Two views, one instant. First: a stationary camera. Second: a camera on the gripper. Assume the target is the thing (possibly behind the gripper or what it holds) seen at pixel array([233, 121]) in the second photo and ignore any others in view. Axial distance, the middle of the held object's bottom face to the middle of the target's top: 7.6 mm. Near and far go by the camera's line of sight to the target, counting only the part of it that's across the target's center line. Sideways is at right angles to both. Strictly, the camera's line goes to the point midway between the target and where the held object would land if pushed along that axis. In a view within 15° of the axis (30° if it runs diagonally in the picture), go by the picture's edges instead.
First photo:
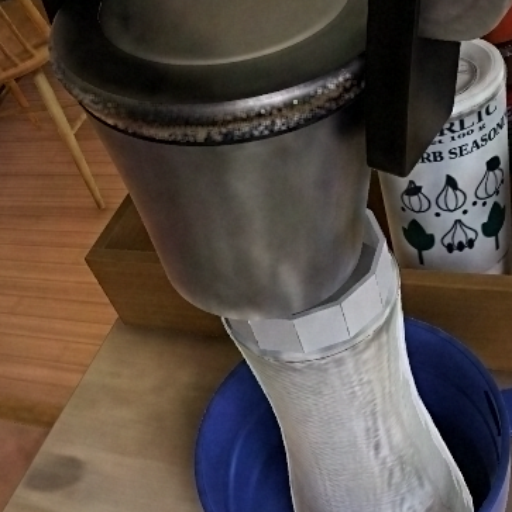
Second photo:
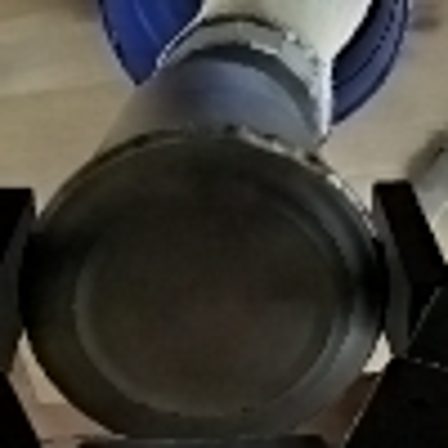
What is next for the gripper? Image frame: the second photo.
Tilt the held object's rear end 8.7° to the left and 5.3° further from the camera, pivoting on its leading end. Move the held object 2.3 mm to the right and 6.7 mm nearer to the camera. Then push it straight on.
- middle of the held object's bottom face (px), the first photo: (261, 241)
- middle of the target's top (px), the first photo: (295, 252)
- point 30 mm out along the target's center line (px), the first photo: (263, 156)
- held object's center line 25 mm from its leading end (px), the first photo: (248, 161)
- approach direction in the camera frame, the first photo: [0.28, 0.68, 0.67]
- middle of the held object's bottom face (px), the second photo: (209, 154)
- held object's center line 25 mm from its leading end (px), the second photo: (208, 204)
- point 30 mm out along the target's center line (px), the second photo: (210, 179)
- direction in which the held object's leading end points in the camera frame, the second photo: [-0.05, -0.30, 0.95]
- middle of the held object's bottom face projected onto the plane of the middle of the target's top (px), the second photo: (215, 141)
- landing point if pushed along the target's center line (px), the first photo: (269, 263)
